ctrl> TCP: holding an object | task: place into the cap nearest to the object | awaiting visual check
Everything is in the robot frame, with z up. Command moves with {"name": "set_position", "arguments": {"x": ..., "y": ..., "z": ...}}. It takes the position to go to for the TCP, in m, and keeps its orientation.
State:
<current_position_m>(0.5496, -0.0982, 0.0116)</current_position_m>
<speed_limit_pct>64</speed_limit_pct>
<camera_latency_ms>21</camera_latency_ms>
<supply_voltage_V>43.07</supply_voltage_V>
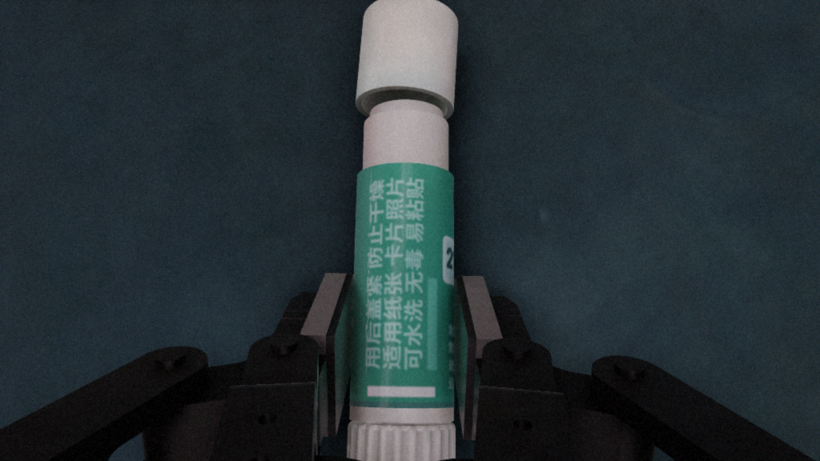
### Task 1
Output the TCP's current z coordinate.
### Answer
0.0116 m
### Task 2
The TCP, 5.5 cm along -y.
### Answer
{"name": "set_position", "arguments": {"x": 0.5496, "y": -0.1532, "z": 0.0116}}
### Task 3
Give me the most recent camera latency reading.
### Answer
21 ms
